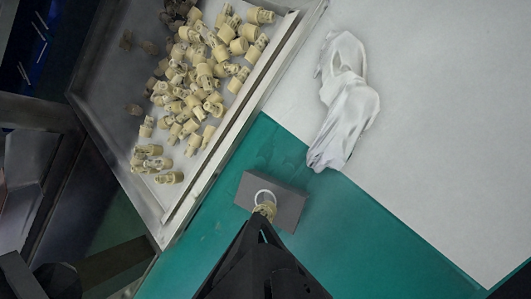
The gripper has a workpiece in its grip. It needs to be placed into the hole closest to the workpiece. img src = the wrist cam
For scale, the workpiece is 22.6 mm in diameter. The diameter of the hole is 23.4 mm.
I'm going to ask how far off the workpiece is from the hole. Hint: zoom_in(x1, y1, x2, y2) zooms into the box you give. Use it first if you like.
zoom_in(260, 140, 360, 240)
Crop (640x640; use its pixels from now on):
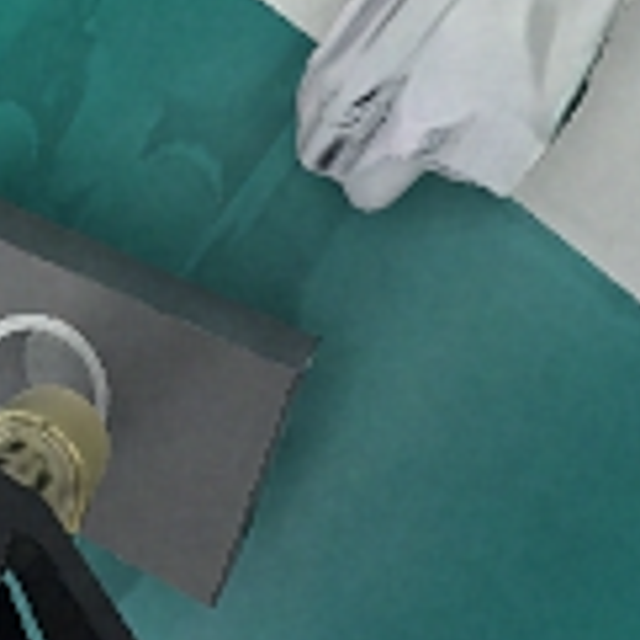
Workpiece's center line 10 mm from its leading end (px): [36, 462]
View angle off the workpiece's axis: 26 degrees
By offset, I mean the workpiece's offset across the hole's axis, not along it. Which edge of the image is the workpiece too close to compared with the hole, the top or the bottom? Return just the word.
bottom
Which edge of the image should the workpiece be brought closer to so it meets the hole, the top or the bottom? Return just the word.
top
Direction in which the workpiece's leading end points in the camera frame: [0.31, 0.00, 0.95]
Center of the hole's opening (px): [35, 390]
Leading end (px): [54, 441]
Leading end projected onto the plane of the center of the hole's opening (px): [75, 423]
